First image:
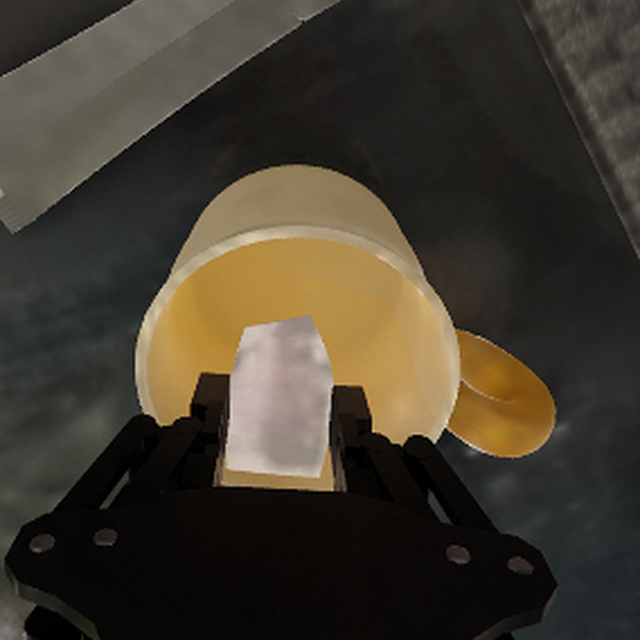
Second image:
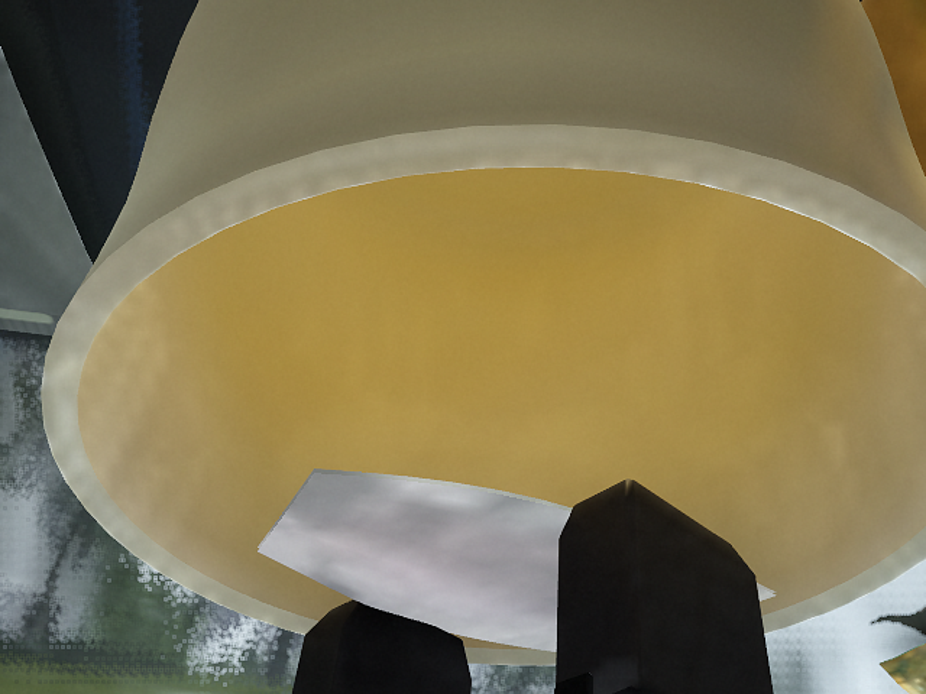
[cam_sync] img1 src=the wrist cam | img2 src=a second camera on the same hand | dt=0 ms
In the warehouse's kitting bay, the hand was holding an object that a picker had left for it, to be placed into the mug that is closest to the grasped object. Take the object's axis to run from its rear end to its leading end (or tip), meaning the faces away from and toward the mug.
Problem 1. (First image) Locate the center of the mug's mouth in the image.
(296, 380)

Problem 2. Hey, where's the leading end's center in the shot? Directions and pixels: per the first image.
(283, 384)

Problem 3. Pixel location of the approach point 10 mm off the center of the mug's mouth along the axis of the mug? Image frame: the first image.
(296, 401)

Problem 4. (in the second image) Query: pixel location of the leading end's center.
(483, 544)

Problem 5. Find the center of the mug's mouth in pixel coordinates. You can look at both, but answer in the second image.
(519, 500)

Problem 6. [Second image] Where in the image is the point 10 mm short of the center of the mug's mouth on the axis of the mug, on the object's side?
(519, 593)

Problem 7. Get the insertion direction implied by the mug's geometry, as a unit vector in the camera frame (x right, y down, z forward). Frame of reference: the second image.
[0.04, -0.78, 0.62]

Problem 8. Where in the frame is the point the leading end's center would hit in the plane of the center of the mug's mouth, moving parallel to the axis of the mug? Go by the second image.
(484, 508)

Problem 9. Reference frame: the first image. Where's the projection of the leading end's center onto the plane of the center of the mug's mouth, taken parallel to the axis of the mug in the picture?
(283, 376)

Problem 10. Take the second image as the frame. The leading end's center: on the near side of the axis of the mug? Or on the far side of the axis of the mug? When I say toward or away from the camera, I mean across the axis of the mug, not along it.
far side

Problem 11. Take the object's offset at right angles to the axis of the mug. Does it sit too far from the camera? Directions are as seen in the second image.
Yes.

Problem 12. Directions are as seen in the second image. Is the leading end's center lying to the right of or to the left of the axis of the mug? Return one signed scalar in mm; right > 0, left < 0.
-3.6

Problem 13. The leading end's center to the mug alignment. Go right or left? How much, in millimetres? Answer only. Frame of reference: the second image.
3.6 mm right

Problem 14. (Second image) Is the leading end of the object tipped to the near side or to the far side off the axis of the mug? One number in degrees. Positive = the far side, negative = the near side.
-6

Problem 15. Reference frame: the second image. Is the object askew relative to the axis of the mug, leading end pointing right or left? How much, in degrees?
6° left

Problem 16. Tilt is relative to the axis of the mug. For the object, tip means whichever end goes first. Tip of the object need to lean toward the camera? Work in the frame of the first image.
No

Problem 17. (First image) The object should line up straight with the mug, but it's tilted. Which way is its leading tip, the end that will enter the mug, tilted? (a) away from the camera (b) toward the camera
b
